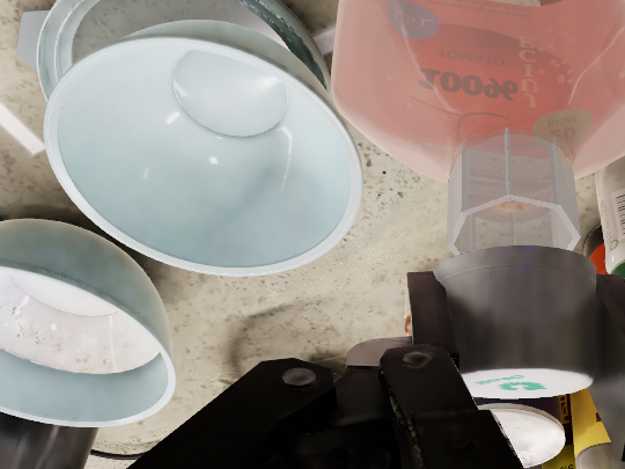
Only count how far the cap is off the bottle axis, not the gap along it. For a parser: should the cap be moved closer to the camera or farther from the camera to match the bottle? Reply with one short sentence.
It should be moved closer to the camera.
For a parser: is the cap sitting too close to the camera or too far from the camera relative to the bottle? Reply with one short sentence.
It is too far from the camera.
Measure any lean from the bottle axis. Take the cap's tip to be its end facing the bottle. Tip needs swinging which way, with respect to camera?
Away from the camera.
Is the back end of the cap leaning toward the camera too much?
No
